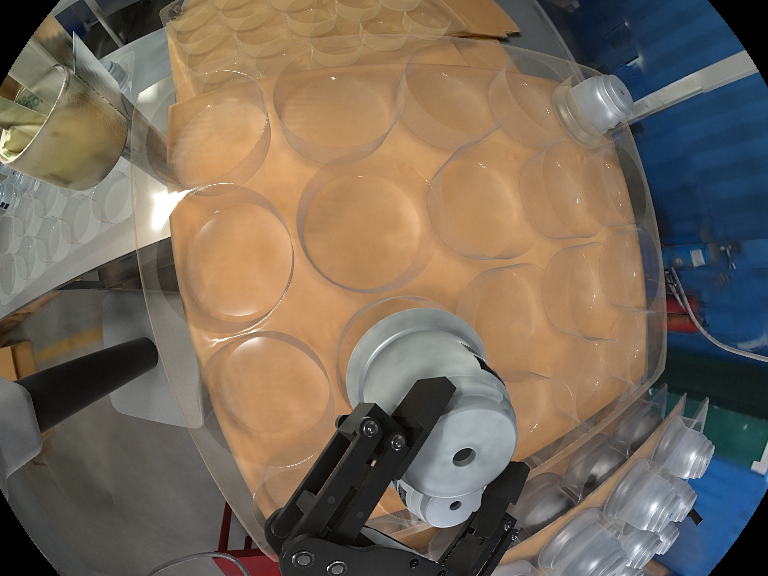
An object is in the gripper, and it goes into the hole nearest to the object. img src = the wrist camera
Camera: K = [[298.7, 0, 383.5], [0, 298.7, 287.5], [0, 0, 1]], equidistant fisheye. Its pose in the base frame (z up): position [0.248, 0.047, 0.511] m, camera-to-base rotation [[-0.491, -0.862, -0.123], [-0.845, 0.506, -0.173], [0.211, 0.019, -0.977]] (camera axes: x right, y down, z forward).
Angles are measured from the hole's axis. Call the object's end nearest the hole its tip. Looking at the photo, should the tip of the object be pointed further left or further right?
It should be pointed further left.

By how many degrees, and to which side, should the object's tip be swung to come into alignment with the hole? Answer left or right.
6 degrees, left

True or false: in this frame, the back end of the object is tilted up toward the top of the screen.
False

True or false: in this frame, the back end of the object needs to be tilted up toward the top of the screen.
True

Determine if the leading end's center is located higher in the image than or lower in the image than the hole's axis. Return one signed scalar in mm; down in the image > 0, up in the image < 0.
0.6

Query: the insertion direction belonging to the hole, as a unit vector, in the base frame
[0.00, 0.00, -1.00]

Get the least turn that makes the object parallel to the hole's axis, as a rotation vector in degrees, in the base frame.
[8, 2, 0]

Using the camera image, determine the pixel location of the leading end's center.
(419, 378)

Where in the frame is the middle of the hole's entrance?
(408, 367)

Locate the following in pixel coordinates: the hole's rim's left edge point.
(335, 371)

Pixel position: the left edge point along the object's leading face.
(346, 380)

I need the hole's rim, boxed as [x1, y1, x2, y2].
[335, 297, 471, 431]

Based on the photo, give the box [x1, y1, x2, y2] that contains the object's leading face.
[346, 307, 485, 437]

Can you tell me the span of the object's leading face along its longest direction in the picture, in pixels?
143 px

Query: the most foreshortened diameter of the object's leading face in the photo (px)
125 px

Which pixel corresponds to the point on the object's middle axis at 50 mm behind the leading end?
(441, 418)

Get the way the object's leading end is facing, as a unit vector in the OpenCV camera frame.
[-0.11, -0.12, 0.99]

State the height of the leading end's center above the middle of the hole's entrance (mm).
22.3 mm

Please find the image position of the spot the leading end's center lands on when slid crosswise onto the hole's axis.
(418, 377)

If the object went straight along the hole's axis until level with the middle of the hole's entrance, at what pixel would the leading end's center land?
(409, 368)

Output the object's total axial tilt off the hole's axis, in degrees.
8°
